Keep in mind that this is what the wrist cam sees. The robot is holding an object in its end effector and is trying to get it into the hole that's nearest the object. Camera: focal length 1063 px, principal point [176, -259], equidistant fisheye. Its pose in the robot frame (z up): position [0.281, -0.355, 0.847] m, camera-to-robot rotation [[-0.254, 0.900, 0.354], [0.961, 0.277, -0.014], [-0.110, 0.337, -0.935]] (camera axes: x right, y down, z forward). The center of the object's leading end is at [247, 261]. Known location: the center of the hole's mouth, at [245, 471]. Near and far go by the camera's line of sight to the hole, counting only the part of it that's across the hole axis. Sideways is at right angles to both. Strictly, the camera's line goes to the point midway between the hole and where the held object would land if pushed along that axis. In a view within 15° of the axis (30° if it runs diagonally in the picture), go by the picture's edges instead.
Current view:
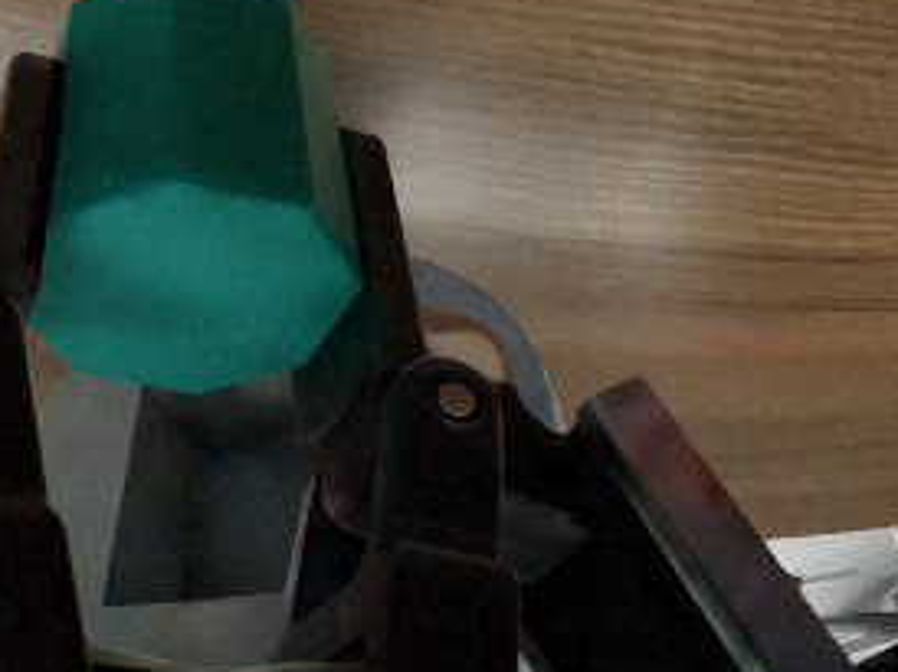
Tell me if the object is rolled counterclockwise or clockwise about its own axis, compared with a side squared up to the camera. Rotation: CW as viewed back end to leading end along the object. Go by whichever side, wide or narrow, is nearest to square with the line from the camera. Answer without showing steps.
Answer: clockwise
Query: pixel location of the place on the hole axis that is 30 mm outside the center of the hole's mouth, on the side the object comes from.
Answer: [155, 361]
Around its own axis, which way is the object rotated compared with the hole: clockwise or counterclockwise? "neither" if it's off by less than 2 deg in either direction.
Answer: counterclockwise
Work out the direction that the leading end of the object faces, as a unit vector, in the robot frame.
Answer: [0.75, 0.66, -0.08]
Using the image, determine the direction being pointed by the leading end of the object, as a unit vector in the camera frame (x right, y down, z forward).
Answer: [0.45, 0.83, 0.33]
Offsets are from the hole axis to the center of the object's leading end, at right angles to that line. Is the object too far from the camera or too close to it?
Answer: Too far from the camera, by 6 mm.
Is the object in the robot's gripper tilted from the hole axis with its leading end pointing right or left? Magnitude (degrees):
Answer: right, 3 deg
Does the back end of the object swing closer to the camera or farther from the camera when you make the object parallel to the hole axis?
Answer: farther
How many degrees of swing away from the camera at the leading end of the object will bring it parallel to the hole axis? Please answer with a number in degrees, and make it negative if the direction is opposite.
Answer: -3
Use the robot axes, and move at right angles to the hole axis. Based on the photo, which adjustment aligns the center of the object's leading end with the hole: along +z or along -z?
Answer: +z
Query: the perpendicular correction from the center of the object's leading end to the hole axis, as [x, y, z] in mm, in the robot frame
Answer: [7.9, -9.4, 14.1]
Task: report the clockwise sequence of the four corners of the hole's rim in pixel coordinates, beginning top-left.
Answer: [142, 382], [375, 334], [379, 577], [101, 607]
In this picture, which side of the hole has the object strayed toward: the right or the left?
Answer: It has strayed toward the right.
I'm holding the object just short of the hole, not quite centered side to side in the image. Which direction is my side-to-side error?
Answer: Rightward.
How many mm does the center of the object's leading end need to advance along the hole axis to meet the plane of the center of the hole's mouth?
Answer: 31 mm
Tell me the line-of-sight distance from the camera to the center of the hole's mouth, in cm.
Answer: 16.7 cm
